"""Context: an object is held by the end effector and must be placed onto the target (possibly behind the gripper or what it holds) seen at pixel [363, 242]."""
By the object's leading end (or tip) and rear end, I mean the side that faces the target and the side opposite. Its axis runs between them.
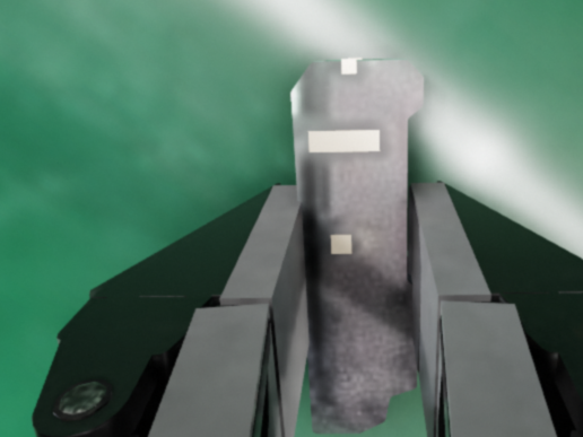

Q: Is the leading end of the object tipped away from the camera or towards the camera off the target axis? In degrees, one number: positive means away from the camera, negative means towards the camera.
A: 0
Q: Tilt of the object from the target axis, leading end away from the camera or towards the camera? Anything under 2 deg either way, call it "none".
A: none
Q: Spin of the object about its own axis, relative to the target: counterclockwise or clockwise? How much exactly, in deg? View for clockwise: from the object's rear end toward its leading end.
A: 0 deg
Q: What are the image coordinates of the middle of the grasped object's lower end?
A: (361, 257)
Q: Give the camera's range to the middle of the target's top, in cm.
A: 9.9 cm
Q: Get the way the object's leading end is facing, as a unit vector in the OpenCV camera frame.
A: [0.02, -0.26, 0.97]
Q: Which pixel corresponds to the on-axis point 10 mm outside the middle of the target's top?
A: (363, 264)
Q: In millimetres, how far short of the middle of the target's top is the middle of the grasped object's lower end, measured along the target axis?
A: 7.2 mm
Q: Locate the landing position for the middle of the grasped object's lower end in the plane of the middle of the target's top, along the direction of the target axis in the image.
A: (361, 241)
